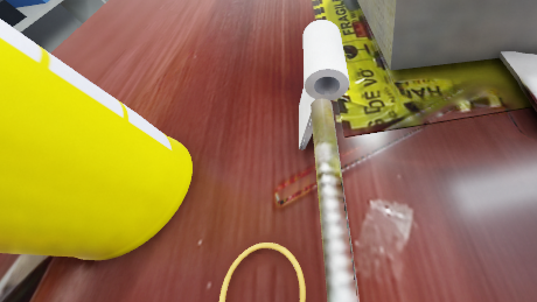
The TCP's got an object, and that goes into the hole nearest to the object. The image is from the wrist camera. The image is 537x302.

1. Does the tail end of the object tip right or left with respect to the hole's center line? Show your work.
Leading end at (321, 104)
50 mm back along its center line: (342, 278)
If it were straight, that would be at (334, 281)
The difference has a component of 7.3 px right
At about 4.42 px/mm, that's 7.3 / 4.42 = 1.7 mm
Its tail end leans asin(1.7 / 50) = 2° that way, so its leading end points left
Answer: right
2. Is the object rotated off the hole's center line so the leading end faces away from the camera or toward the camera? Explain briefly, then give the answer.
If it were straight, the object would be seen about 50° from end-on
It's seen about 56° from end-on
Its tail end leans 56 - 50 = 6° away from the camera, so its leading end points toward the camera
Answer: toward
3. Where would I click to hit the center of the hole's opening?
(327, 86)
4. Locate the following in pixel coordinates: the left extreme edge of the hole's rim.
(313, 87)
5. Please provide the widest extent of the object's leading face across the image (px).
21 px
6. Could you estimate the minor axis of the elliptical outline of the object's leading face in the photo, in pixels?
12 px
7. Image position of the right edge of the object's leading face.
(331, 103)
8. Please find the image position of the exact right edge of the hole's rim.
(340, 85)
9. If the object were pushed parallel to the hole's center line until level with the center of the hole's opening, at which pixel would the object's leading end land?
(319, 86)
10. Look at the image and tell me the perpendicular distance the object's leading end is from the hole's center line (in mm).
2.7 mm
